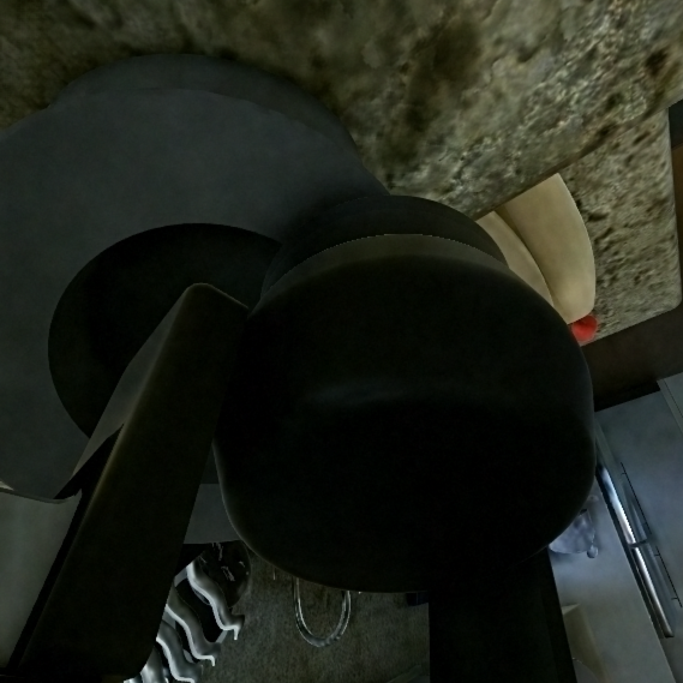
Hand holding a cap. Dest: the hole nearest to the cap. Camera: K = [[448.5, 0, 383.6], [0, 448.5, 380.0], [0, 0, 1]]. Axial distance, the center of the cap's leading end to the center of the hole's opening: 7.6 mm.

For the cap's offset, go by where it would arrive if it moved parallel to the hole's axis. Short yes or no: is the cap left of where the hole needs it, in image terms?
No

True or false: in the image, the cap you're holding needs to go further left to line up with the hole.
True

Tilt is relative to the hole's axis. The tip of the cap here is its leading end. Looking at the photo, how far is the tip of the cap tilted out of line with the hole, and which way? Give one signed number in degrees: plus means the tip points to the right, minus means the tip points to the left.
14°

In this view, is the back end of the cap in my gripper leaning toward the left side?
Yes

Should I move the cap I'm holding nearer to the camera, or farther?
I should move it farther.

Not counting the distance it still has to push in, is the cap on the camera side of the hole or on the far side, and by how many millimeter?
On the camera side, 5 mm.

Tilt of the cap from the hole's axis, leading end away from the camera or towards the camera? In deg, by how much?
10° towards

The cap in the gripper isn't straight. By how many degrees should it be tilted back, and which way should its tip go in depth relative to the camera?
10°, tip away from the camera
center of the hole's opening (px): [219, 372]
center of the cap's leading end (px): [388, 321]
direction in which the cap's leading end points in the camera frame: [-0.06, -0.66, 0.75]
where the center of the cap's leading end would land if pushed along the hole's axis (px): [378, 308]
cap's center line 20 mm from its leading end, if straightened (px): [425, 369]
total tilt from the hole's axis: 17°
